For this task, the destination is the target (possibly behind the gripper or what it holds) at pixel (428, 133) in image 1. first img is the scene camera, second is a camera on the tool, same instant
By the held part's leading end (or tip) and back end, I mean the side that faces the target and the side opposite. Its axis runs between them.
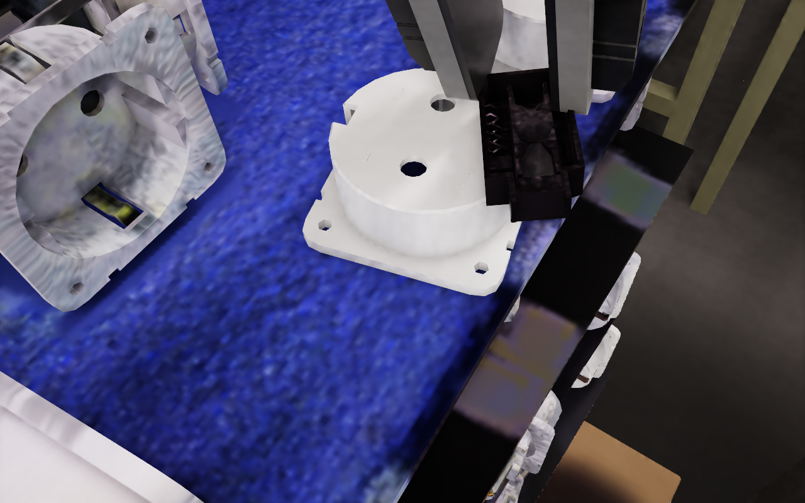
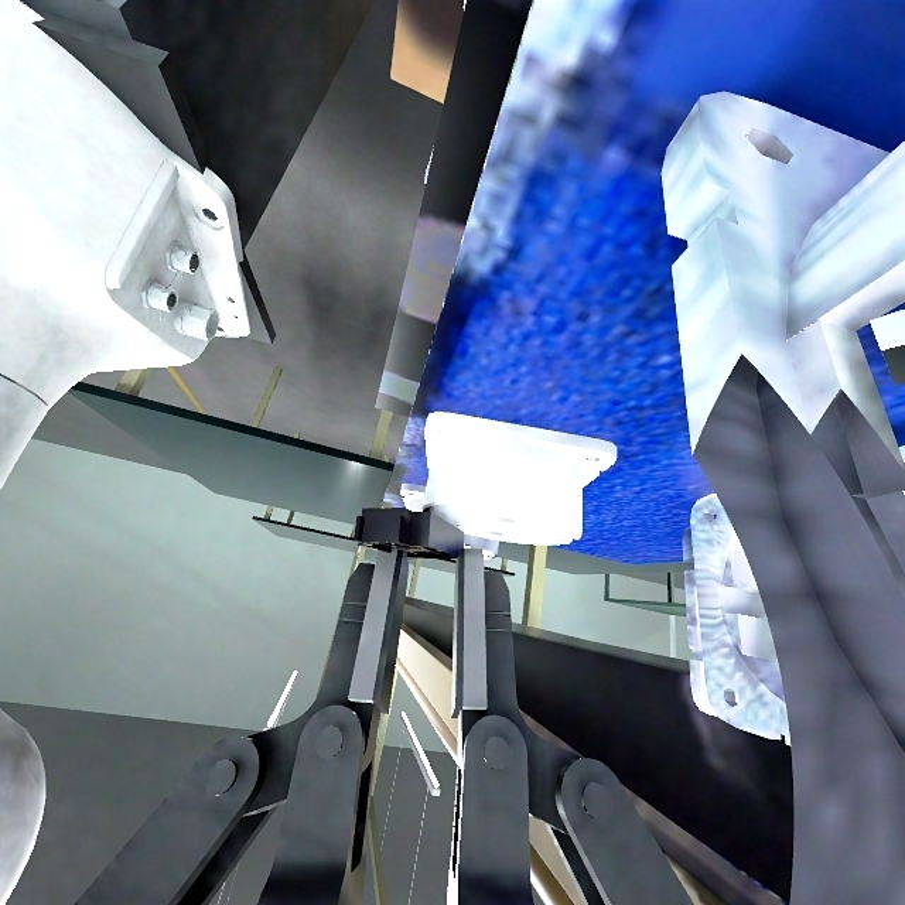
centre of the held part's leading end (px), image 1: (528, 155)
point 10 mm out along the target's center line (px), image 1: (429, 96)
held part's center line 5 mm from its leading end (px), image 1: (528, 136)
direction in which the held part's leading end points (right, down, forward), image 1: [0.14, 0.62, 0.78]
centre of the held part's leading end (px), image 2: (415, 522)
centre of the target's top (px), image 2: (497, 527)
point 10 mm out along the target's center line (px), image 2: (492, 566)
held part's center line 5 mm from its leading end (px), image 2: (413, 542)
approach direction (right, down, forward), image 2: [0.18, -0.91, 0.36]
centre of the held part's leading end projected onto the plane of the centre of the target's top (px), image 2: (417, 510)
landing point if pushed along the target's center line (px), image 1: (526, 166)
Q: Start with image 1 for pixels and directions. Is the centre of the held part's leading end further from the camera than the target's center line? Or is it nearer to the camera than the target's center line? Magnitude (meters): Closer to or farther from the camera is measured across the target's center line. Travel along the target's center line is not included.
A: 0.0071 m nearer
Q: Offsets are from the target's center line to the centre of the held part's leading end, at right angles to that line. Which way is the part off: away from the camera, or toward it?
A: toward
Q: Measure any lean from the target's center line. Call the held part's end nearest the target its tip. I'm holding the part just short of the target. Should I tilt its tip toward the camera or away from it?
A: Away from the camera.
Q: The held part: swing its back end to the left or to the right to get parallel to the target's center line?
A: right
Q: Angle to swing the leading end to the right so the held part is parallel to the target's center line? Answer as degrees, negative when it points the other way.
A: -7
